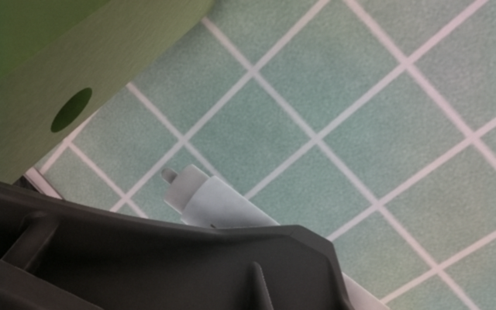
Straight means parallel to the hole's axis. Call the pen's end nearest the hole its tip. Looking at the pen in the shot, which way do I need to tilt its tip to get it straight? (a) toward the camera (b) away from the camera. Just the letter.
a

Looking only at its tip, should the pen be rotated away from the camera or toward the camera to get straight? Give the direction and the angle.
Toward the camera, 11°

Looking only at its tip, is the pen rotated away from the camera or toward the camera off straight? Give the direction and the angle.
Away from the camera, 11°

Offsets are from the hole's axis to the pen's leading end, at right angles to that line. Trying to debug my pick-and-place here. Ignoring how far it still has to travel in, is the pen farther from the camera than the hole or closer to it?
Closer

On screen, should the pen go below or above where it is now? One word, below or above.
below
